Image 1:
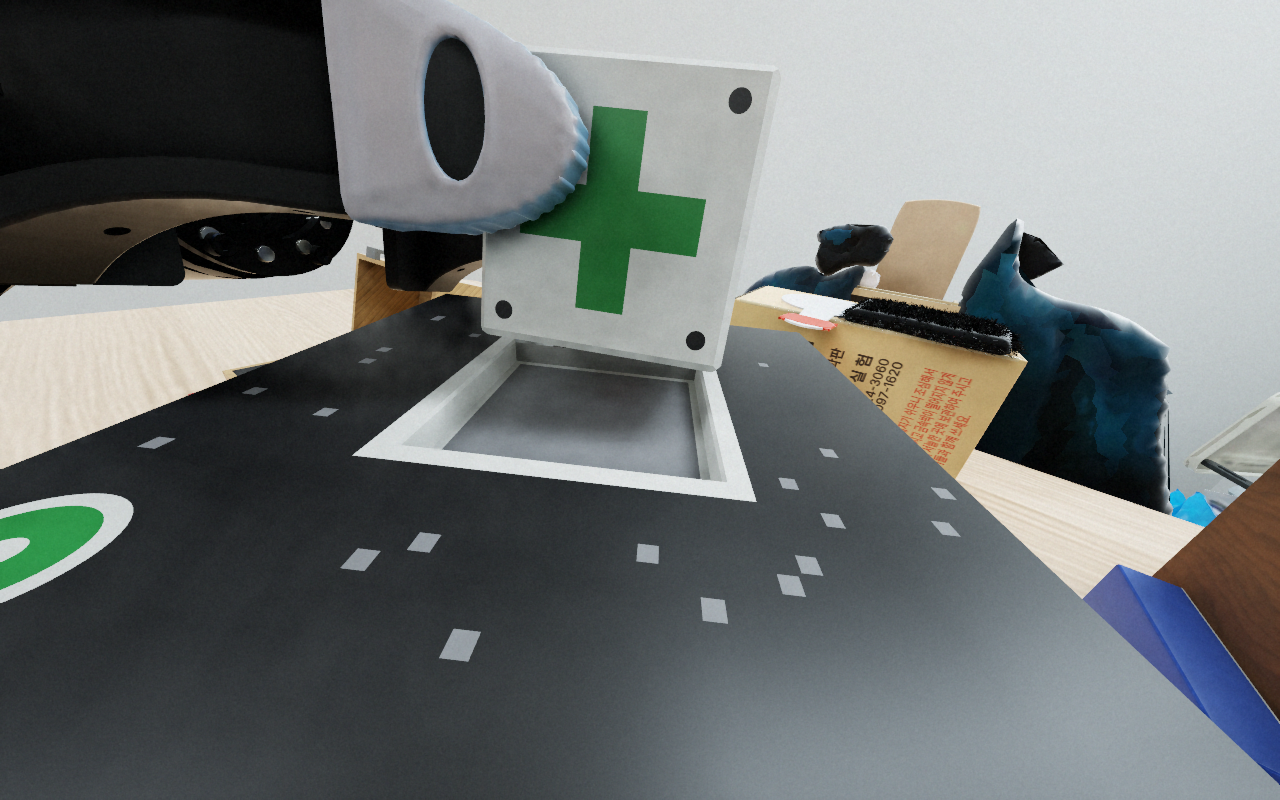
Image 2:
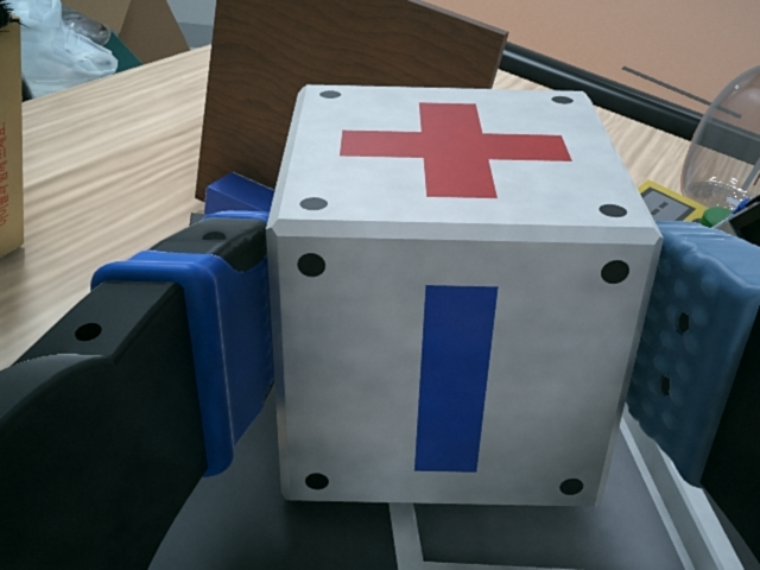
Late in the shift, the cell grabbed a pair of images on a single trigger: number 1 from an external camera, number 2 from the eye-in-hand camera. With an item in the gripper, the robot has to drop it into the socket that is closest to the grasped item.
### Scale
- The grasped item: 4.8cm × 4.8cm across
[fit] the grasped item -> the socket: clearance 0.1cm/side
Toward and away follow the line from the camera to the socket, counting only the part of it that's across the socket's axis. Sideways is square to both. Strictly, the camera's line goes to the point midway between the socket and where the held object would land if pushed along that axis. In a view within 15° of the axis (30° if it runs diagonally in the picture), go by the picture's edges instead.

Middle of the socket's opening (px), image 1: [589, 390]
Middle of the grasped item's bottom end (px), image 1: [619, 339]
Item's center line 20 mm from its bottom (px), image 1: [630, 255]
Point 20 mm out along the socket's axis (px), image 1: [593, 294]
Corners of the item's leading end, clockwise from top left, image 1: [476, 333], [561, 319], [711, 343], [719, 375]
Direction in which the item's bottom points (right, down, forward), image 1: [-0.14, 0.95, 0.29]
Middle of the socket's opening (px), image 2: [538, 448]
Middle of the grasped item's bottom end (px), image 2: [434, 403]
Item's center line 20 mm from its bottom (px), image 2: [441, 307]
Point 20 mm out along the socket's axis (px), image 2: [577, 362]
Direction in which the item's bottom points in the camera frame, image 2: [-0.02, 0.84, 0.55]
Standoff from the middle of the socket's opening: 5.0 mm
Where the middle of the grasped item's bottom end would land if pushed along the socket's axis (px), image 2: [427, 424]
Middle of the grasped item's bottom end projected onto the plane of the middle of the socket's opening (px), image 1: [618, 358]
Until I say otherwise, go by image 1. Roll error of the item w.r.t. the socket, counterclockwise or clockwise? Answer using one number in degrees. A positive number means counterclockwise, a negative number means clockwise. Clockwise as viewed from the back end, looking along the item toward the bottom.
-7
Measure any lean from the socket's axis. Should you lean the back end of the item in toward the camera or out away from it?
toward
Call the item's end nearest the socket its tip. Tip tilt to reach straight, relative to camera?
11° away from the camera.
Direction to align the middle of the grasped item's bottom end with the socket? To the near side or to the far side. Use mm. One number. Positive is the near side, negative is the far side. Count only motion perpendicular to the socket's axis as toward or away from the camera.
19.3
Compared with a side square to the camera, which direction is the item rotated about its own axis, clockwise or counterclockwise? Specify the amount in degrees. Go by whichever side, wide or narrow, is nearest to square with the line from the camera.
11 degrees clockwise
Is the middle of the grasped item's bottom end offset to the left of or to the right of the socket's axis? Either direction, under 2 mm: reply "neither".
Right
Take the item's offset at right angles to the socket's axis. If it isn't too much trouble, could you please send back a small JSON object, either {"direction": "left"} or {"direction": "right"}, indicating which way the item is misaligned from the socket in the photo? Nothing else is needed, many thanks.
{"direction": "right"}
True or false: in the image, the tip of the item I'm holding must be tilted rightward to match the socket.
True
